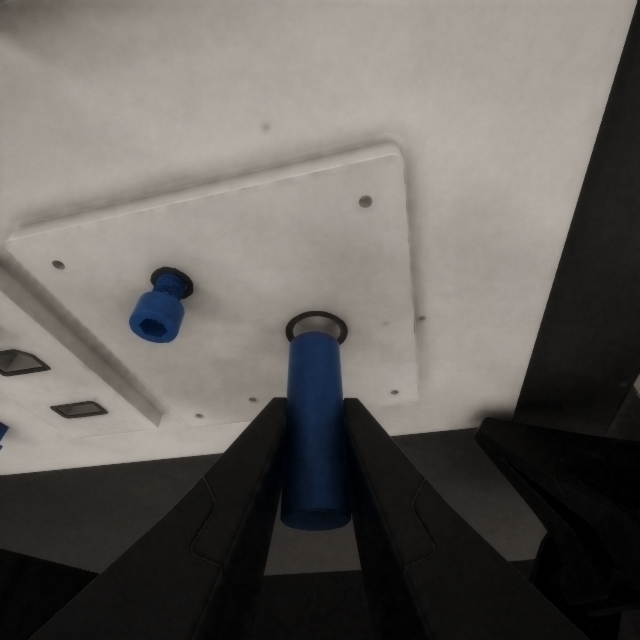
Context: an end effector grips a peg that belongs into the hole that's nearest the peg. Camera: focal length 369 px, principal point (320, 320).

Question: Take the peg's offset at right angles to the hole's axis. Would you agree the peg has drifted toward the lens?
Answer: Yes
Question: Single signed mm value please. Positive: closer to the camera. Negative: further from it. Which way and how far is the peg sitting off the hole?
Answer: 5.4
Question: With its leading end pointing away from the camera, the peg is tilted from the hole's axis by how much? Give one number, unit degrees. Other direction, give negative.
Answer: 0
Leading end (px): (314, 347)
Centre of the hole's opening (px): (316, 332)
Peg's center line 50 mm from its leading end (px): (313, 518)
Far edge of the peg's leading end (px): (314, 362)
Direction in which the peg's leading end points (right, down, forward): [-0.01, -0.72, 0.69]
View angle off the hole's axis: 49 degrees
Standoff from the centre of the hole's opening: 10.9 mm
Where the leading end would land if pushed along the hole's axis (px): (314, 322)
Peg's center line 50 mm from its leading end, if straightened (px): (311, 518)
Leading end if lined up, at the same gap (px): (316, 357)
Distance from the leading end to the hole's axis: 5.5 mm
